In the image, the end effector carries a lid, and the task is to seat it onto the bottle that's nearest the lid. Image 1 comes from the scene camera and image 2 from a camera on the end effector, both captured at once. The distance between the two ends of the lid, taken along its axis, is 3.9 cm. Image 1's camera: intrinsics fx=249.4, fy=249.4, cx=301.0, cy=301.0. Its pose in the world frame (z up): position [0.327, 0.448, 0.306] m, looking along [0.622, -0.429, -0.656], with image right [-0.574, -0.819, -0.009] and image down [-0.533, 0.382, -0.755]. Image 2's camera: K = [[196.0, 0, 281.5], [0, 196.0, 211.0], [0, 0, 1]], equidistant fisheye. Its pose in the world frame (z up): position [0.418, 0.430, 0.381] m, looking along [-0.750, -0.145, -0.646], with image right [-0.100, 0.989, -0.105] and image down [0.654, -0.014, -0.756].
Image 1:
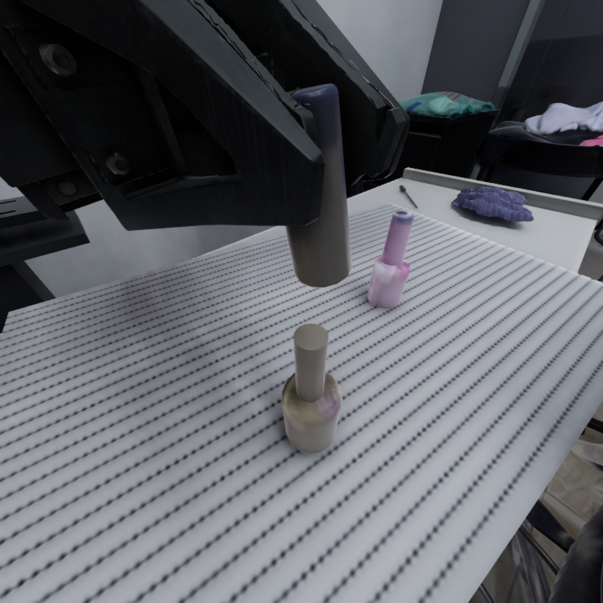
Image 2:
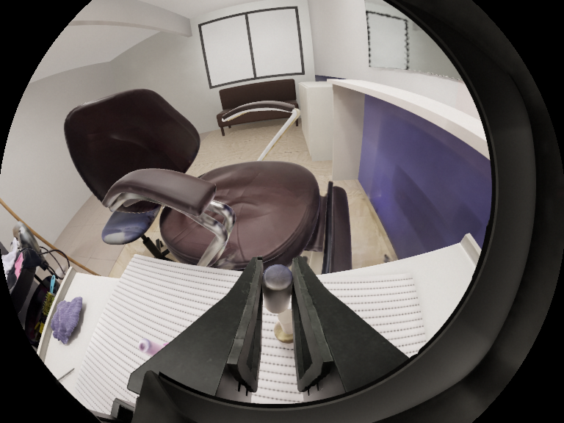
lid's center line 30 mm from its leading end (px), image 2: x=277, y=283
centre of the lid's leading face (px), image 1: x=323, y=271
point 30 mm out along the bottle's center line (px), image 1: x=312, y=258
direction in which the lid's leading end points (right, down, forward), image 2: [-0.03, 0.70, 0.71]
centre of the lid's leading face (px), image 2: x=276, y=302
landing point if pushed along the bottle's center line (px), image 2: x=281, y=315
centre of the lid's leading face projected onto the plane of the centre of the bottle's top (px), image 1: x=319, y=332
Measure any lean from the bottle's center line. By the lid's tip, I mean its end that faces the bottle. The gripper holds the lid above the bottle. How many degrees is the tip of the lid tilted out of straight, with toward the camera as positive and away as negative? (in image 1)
-2°
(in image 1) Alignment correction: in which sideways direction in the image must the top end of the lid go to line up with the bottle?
Right
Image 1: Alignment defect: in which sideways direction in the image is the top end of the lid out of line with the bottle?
Left
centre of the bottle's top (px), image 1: x=311, y=336
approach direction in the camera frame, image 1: [0.01, 0.76, 0.66]
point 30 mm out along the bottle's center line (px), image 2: x=281, y=300
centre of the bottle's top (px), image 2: x=286, y=316
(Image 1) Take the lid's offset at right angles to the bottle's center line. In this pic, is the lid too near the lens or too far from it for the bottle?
Too far
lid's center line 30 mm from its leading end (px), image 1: x=306, y=147
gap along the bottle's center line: 25.1 mm
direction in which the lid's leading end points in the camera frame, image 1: [0.17, 0.73, 0.66]
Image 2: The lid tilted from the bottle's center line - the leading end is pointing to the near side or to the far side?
far side
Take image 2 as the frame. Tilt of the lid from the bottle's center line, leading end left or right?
left
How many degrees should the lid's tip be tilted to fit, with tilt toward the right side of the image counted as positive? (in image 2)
6°
